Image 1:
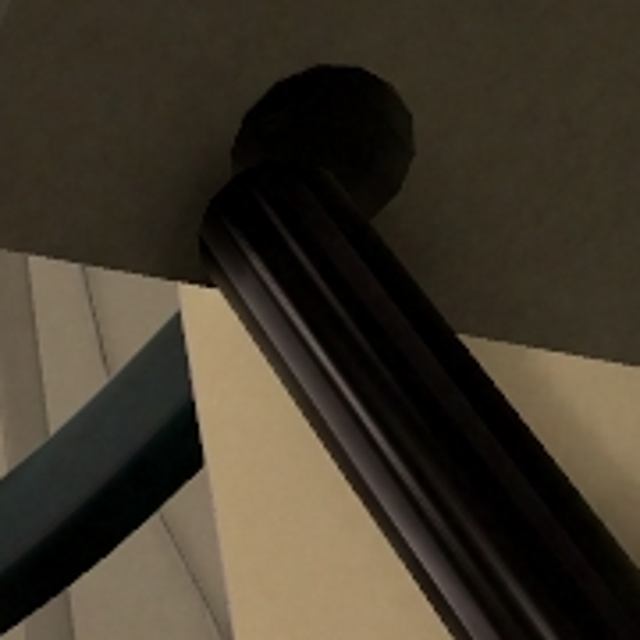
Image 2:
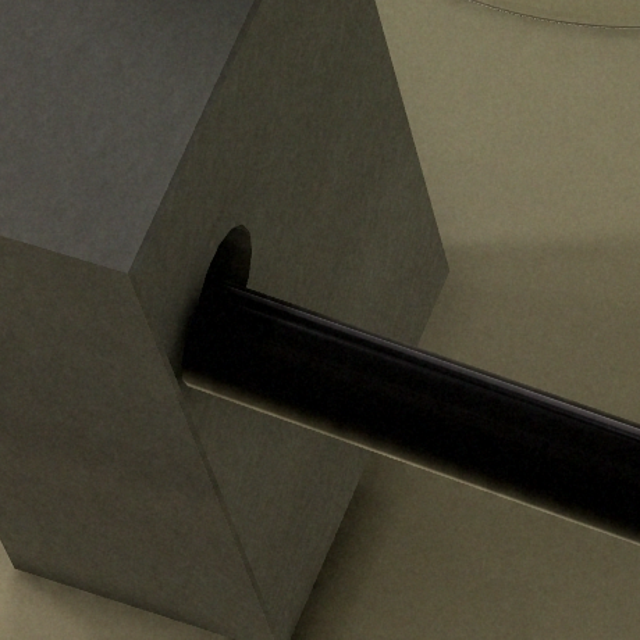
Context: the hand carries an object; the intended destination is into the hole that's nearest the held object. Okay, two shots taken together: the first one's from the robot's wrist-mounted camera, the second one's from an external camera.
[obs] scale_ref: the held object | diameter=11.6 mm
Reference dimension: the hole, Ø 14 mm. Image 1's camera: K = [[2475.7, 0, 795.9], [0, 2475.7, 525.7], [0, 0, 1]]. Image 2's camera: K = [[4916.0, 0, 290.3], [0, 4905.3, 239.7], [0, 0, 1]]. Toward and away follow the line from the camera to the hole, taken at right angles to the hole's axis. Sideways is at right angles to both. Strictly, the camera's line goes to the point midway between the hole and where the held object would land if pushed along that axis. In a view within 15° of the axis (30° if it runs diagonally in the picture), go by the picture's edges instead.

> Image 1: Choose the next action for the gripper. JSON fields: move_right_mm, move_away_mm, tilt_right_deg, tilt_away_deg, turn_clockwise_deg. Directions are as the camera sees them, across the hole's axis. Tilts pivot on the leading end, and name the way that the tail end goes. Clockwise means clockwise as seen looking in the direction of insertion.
{"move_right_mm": 6.1, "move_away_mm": -2.2, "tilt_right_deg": 0, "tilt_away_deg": -3, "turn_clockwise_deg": 0}

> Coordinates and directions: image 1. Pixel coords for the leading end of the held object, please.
(274, 229)

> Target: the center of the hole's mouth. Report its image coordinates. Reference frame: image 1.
(324, 153)

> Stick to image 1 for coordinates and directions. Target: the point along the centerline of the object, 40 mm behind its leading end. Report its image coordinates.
(508, 552)

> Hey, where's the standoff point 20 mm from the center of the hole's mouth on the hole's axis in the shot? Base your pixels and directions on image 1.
(429, 286)

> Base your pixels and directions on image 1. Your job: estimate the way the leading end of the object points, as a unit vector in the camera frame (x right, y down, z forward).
[-0.50, -0.57, 0.65]

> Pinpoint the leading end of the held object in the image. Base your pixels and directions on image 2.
(205, 332)

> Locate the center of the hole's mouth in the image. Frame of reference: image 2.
(224, 288)

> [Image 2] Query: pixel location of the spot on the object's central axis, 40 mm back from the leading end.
(563, 457)

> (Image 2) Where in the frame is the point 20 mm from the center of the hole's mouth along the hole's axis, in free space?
(401, 341)

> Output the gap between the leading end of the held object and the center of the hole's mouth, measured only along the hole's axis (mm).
0.9 mm

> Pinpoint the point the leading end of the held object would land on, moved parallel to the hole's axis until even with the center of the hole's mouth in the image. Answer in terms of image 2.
(198, 330)

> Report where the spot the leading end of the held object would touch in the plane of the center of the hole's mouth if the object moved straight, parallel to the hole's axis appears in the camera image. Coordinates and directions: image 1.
(270, 224)
